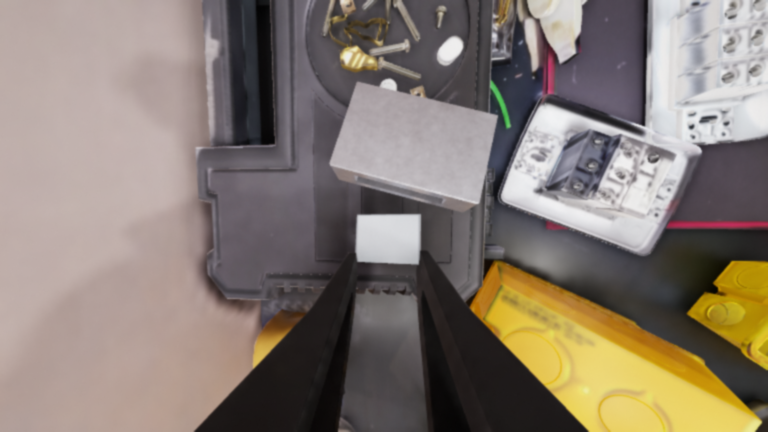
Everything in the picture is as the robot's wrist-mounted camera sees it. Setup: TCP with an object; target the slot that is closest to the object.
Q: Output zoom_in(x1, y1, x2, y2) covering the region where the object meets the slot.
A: zoom_in(320, 120, 510, 310)
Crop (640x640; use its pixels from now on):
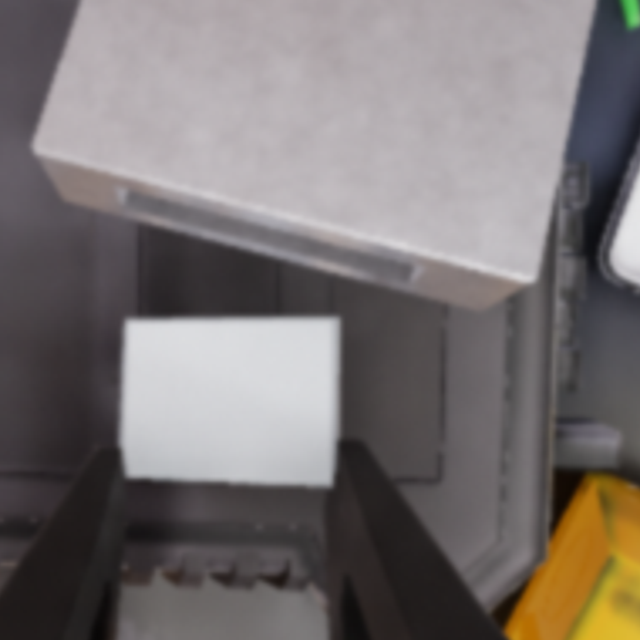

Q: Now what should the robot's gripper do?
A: Tilt the object's rear end 14° to the left, pivoting on its leading end. Turn it 13° clockwise, as seen from its rear end. Shift the object 1.5 mm to the right and 20.9 mm nearer to the camera. Then push it straight in.

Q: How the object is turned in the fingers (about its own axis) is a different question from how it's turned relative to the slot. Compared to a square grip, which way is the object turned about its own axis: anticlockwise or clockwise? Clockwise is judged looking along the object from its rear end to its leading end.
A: anticlockwise

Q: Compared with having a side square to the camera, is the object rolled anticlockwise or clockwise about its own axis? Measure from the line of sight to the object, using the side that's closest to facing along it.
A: anticlockwise

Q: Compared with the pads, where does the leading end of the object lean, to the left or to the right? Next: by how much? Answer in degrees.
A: 0°
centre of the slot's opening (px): (266, 236)
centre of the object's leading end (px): (229, 319)
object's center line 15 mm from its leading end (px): (226, 438)
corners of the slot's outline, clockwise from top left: (114, 186), (426, 268), (409, 283), (122, 207)
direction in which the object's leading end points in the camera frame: [0.03, -0.99, 0.14]
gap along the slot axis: 5.7 mm
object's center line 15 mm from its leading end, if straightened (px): (197, 433)
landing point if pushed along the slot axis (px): (241, 277)
